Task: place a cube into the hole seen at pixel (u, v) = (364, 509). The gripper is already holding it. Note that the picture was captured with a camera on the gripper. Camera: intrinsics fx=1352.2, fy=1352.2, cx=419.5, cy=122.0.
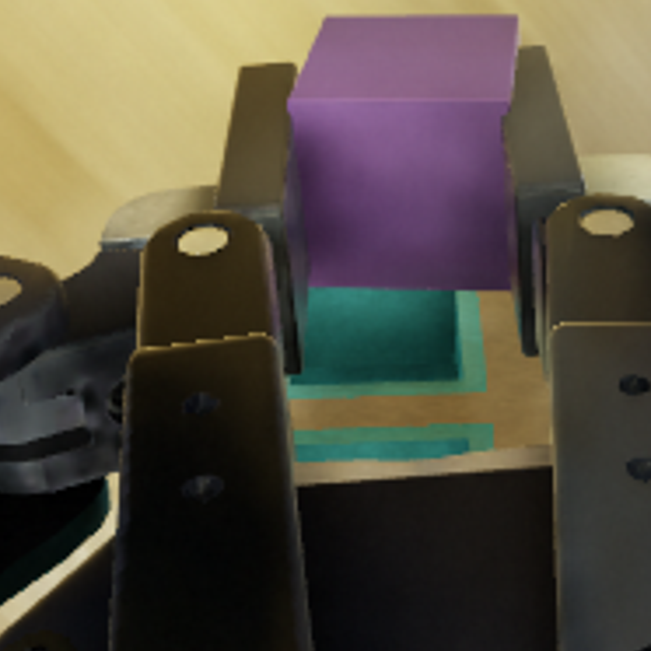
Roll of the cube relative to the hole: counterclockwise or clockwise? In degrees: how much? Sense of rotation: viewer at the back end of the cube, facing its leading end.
clockwise, 7.5°
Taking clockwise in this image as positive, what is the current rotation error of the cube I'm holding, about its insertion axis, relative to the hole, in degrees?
+7.5°
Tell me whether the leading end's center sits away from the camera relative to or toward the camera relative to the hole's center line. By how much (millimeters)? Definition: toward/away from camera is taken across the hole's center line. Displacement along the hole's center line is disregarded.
away, 15.6 mm
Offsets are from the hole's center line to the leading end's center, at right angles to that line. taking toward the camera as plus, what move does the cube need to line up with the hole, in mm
+15.6 mm
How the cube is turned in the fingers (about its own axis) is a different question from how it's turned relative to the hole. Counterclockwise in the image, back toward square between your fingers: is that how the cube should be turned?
Yes
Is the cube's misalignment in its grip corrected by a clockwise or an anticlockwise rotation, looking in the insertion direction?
Anticlockwise
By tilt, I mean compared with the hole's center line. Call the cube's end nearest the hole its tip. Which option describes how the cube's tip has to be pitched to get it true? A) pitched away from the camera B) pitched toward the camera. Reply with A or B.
B
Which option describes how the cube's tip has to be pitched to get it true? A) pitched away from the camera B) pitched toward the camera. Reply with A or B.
B
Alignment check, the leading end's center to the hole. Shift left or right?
left
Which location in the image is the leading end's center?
(419, 235)
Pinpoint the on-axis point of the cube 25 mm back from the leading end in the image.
(409, 58)
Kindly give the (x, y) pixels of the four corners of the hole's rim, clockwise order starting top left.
(263, 446), (469, 438), (481, 583), (242, 592)
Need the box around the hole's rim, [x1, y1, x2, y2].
[242, 438, 481, 592]
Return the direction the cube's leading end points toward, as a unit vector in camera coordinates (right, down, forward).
[0.05, 0.89, 0.45]
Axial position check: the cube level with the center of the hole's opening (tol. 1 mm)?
no
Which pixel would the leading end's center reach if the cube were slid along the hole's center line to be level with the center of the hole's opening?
(426, 432)
